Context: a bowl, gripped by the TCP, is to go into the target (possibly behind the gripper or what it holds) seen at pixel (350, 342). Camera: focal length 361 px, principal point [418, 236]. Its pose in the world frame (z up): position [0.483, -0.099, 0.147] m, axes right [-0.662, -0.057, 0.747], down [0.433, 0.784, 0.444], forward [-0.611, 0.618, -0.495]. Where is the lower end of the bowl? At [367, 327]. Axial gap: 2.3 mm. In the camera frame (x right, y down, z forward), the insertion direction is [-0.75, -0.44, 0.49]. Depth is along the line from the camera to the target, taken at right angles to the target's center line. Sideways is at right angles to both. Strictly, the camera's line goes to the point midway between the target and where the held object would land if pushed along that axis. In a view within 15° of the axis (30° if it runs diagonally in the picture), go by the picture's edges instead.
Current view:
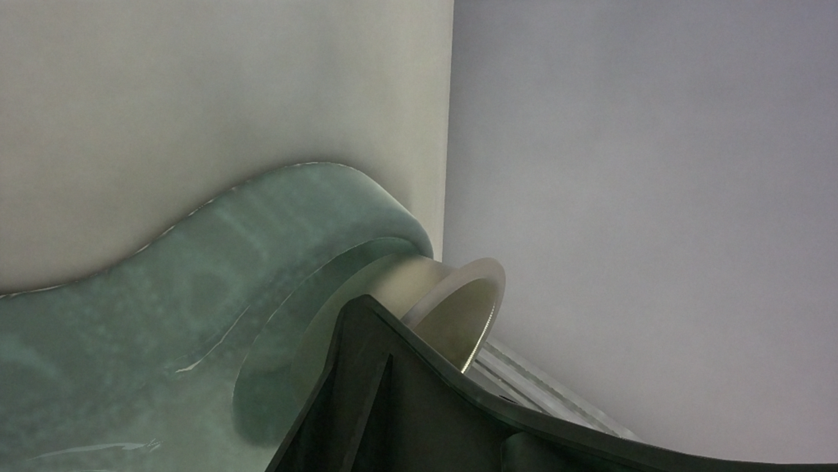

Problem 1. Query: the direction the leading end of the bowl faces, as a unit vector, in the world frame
[-0.01, -0.03, -1.00]
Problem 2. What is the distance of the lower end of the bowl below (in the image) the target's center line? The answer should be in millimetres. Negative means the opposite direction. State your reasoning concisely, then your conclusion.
Leading end at [367, 327], target at [350, 342]
Gap along the axis ≈ 2.3 mm
Pushed straight in, it lands at [364, 324]
Its miss has a component of 22.3 px up in the image
Scale that way ≈ 1.95 px/mm
Offset = 22.3 / 1.95 = 11.4 mm
=> -11.4
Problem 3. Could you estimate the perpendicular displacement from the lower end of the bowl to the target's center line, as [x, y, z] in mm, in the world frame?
[10.1, 5.4, 0.0]
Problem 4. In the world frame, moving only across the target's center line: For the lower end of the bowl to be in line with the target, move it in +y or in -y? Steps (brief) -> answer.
Move down in the image ≈ 11.4 mm, along [0.91, 0.41, 0.00]
Move away from the camera ≈ 0.7 mm, along [-0.41, 0.91, 0.00]
y: 11.4 × 0.41 + 0.7 × 0.91 = 5.3 mm
=> +y
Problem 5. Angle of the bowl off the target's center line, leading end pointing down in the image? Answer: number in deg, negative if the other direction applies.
-1
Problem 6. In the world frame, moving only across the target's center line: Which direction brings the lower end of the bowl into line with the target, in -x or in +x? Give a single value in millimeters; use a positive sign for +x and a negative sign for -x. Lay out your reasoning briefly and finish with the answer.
Move down in the image ≈ 11.4 mm, along [0.91, 0.41, 0.00]
Move away from the camera ≈ 0.7 mm, along [-0.41, 0.91, 0.00]
x: 11.4 × 0.91 + 0.7 × -0.41 = 10.1 mm
=> 10.1
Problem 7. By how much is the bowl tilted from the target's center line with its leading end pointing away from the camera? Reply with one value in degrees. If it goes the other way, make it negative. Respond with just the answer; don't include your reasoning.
-1
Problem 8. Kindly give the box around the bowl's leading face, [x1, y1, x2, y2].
[288, 250, 425, 402]
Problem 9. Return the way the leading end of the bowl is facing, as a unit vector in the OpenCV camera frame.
[-0.74, -0.47, 0.49]
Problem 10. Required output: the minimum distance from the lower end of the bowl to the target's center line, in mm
11.4 mm
